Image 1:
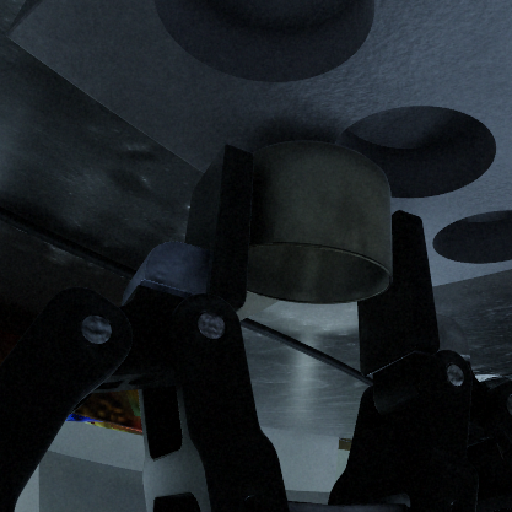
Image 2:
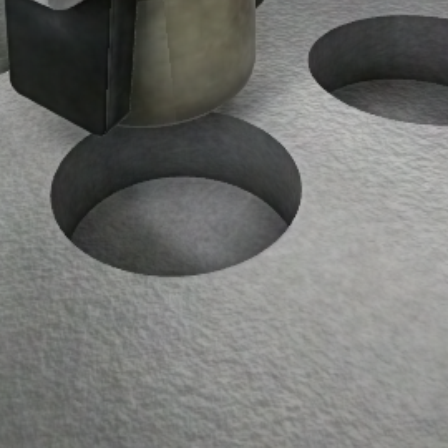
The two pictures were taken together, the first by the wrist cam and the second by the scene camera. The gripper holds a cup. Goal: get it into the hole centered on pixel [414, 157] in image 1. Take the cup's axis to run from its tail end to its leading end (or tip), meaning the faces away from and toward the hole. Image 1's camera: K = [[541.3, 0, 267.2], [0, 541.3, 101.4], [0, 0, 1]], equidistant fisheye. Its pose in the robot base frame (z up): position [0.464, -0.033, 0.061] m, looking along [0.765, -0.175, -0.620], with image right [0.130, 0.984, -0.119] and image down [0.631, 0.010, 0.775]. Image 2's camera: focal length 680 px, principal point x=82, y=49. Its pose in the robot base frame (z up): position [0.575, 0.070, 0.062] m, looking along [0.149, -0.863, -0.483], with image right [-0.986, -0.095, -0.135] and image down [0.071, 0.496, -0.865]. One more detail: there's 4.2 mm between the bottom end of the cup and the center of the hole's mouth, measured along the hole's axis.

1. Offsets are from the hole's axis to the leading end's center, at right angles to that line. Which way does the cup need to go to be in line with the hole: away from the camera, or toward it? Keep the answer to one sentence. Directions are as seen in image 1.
It needs to go toward the camera.
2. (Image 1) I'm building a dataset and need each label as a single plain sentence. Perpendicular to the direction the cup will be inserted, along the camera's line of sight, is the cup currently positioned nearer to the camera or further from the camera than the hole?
It is positioned further from the camera.
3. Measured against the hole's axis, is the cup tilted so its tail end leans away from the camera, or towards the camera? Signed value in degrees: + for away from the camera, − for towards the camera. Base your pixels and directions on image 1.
+1
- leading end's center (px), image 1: x=312, y=176
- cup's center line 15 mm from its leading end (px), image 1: x=307, y=229
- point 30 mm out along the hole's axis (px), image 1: x=417, y=269
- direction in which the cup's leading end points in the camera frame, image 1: [0.12, -0.79, 0.60]
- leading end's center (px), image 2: x=153, y=78
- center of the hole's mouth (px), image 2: x=172, y=179
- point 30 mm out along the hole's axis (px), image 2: x=157, y=23
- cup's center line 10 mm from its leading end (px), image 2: x=148, y=35
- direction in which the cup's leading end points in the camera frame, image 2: [0.15, 0.87, 0.48]
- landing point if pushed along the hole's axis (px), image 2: x=155, y=96
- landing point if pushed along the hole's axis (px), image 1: x=313, y=162
